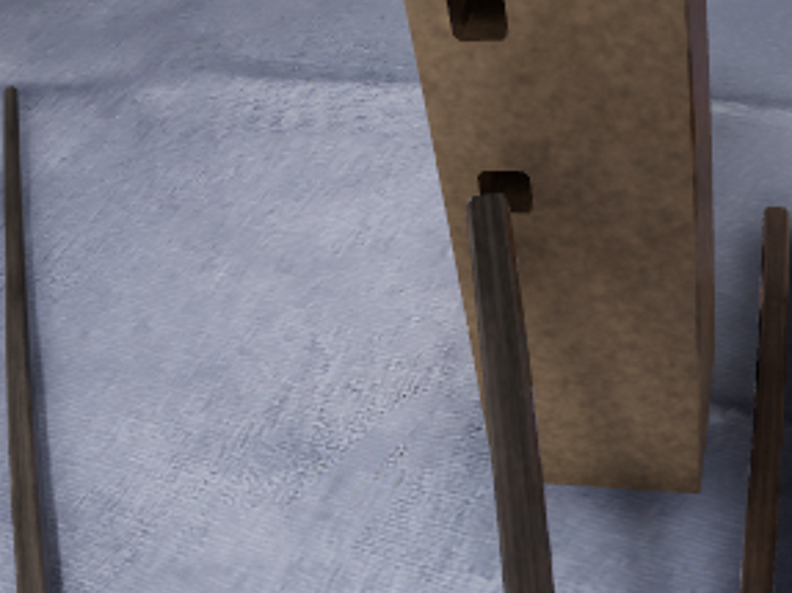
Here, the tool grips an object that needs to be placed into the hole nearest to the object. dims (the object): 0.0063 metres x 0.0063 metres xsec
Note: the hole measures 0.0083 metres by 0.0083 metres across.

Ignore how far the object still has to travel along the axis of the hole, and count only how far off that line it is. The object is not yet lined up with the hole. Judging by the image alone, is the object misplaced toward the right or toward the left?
Toward the left
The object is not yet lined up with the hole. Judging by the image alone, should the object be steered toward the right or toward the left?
Toward the right
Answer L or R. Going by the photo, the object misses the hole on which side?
L
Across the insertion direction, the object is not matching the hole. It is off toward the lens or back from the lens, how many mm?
Toward the lens, 7.9 mm.
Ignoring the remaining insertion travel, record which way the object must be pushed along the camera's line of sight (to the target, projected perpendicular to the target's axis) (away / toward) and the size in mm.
Away, 7.9 mm
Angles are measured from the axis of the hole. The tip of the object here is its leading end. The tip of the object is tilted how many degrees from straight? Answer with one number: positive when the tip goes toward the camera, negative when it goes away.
+10.2°
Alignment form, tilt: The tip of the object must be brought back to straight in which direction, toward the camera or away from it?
The tip must be brought back 10.2° away from the camera.
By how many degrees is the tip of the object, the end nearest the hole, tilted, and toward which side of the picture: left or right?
17.8° to the left
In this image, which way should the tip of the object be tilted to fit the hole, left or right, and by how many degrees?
Right, 17.8 degrees
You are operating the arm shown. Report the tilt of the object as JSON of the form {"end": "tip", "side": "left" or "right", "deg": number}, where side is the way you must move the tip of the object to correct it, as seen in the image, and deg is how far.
{"end": "tip", "side": "right", "deg": 17.8}
